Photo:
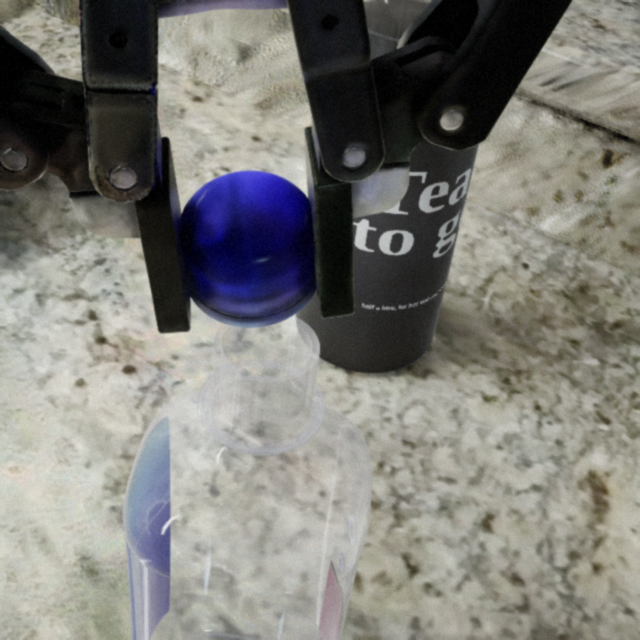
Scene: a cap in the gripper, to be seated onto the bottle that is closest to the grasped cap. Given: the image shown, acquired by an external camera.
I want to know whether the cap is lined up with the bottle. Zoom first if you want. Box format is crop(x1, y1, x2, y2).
crop(130, 100, 460, 430)
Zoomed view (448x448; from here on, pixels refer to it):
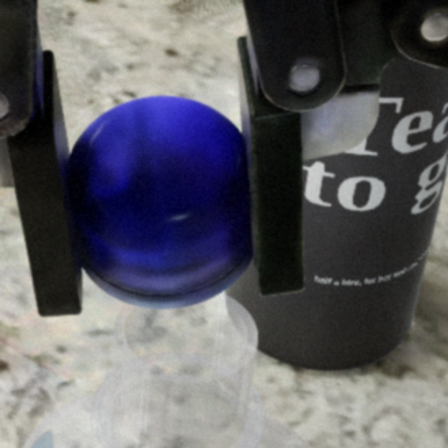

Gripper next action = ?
Tilt the cap's back end 6° right and 15° to the far side, pivoting on its lower end. Move the cap 4.6 mm right and 3.0 mm to the near side. Then guide it straight on.
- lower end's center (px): (166,233)
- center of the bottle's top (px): (186,331)
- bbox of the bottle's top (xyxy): [115, 283, 257, 383]
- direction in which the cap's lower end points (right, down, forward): [0.01, 0.55, 0.84]
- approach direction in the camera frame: [-0.10, 0.74, 0.66]
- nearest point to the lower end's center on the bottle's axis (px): (193,246)
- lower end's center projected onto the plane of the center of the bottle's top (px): (161,318)
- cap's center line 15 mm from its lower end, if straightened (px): (171,160)
